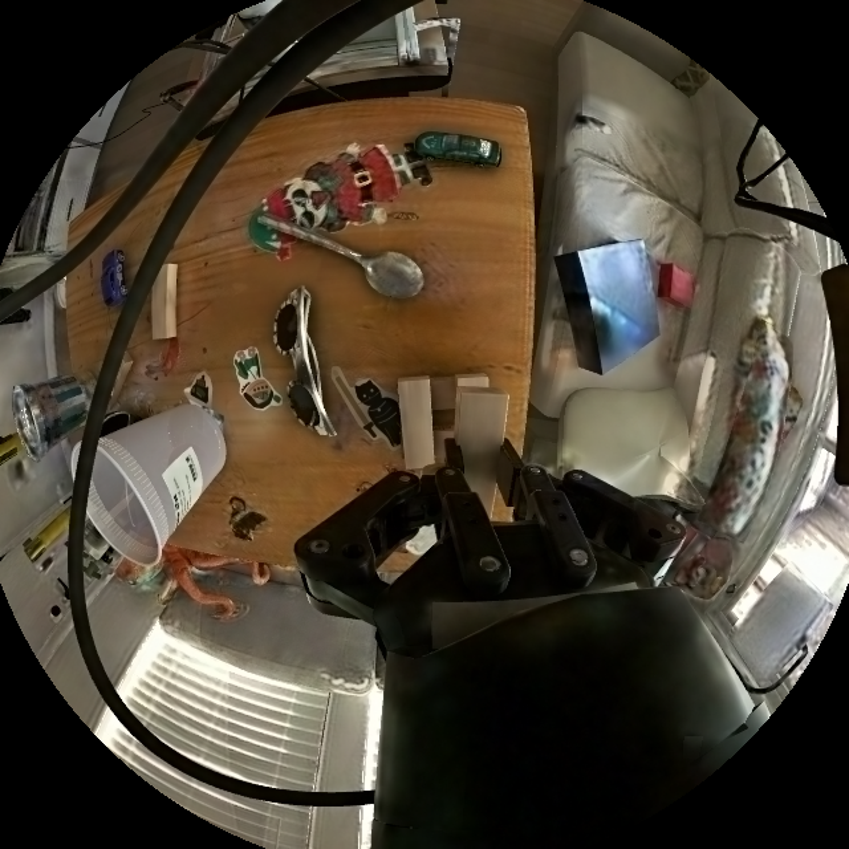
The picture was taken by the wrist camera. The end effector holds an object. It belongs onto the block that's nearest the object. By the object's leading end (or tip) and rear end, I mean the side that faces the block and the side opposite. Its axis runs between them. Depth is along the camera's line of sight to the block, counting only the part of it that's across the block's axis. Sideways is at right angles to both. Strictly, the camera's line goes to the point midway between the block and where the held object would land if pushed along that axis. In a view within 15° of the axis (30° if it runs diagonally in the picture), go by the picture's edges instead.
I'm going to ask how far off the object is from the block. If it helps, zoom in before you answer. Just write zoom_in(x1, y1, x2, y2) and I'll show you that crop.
zoom_in(330, 310, 620, 600)
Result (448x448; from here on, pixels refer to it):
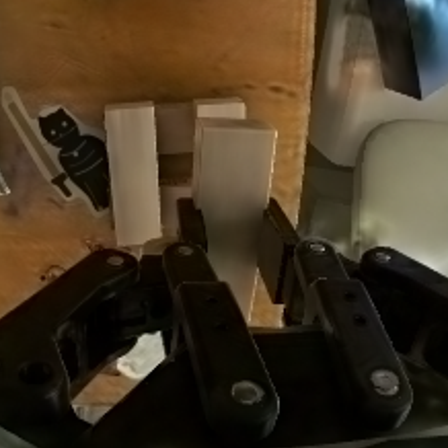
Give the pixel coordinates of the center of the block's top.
x=221, y=174
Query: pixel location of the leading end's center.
x=222, y=217
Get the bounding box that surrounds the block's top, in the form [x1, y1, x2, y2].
[195, 102, 245, 241]
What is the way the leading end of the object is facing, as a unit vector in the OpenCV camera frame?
[-0.01, -0.36, 0.93]
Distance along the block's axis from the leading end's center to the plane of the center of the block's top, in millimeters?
Hard to tell from this far: probably 56 to 82 mm. A closer look would help.
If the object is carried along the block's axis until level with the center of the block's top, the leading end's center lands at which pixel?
x=197, y=155
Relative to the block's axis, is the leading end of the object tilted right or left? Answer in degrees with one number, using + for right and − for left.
1
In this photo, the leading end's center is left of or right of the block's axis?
left
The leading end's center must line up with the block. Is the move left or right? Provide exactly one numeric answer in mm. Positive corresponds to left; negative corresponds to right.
-7.2
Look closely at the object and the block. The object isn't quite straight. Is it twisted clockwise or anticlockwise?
clockwise
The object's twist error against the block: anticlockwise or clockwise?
The twist error is clockwise.
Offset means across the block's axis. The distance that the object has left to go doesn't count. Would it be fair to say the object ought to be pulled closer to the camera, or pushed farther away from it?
pushed
